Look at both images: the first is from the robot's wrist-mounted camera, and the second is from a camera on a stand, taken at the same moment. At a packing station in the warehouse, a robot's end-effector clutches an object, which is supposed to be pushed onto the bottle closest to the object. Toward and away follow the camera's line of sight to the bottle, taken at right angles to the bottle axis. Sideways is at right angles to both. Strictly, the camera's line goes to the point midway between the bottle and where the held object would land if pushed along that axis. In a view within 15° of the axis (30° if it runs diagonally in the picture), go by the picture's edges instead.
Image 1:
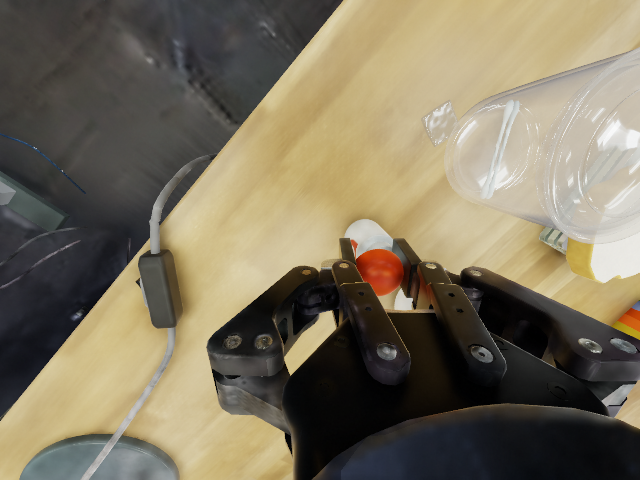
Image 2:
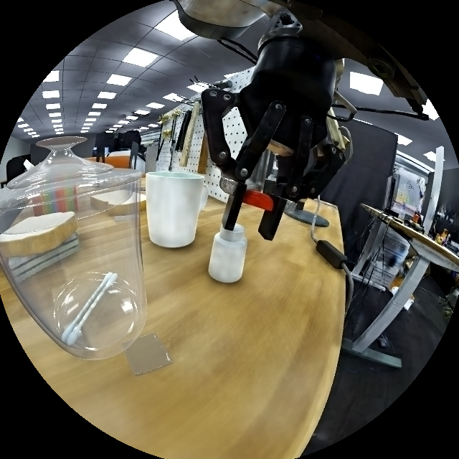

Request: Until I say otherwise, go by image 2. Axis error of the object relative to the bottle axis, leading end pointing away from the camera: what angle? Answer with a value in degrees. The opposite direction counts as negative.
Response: -10

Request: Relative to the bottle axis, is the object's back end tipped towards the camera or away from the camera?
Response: away

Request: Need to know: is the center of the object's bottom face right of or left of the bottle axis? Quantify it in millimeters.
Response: right, 14.7 mm

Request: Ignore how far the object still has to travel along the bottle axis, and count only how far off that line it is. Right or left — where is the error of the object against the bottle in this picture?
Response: Right

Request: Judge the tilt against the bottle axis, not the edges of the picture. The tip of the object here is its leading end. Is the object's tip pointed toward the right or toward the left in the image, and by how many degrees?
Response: Toward the left, 6°

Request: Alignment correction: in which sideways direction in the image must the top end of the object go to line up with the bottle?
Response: Left
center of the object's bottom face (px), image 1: [376, 269]
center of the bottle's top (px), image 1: [384, 261]
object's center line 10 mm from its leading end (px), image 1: [379, 280]
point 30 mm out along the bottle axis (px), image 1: [403, 282]
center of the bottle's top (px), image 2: [233, 226]
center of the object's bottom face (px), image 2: [254, 206]
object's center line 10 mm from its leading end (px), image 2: [258, 194]
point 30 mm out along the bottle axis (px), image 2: [239, 193]
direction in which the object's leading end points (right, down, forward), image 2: [-0.28, 0.94, 0.20]
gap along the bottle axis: 22.4 mm
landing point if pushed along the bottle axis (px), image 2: [249, 230]
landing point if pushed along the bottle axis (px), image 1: [365, 255]

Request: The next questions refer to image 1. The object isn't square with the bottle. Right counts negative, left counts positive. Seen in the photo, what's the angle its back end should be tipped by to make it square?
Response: -12°
